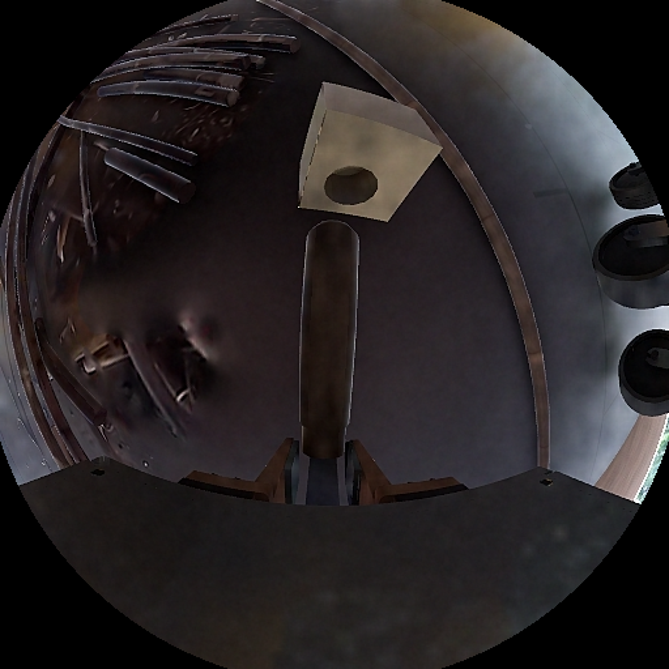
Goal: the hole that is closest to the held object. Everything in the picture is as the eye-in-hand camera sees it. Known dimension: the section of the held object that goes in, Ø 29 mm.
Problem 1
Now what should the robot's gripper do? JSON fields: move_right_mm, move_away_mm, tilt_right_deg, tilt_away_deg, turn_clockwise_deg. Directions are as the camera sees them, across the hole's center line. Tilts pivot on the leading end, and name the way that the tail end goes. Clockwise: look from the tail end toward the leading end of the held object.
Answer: {"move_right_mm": 13.1, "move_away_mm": -9.2, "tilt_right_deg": 7, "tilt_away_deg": -7, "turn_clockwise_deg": 0}

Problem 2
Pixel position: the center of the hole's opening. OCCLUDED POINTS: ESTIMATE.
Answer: (351, 187)

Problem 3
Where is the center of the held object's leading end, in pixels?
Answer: (333, 229)

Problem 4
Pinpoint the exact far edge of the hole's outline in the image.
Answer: (352, 205)

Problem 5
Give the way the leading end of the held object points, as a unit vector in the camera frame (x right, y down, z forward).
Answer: [0.04, -0.99, 0.12]

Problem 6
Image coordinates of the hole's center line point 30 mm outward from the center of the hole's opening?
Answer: (357, 223)

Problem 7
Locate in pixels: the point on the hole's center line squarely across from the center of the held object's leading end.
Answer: (356, 216)

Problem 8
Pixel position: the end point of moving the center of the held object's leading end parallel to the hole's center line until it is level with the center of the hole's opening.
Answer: (330, 199)

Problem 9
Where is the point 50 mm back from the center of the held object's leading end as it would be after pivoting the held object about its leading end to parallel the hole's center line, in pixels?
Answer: (339, 311)
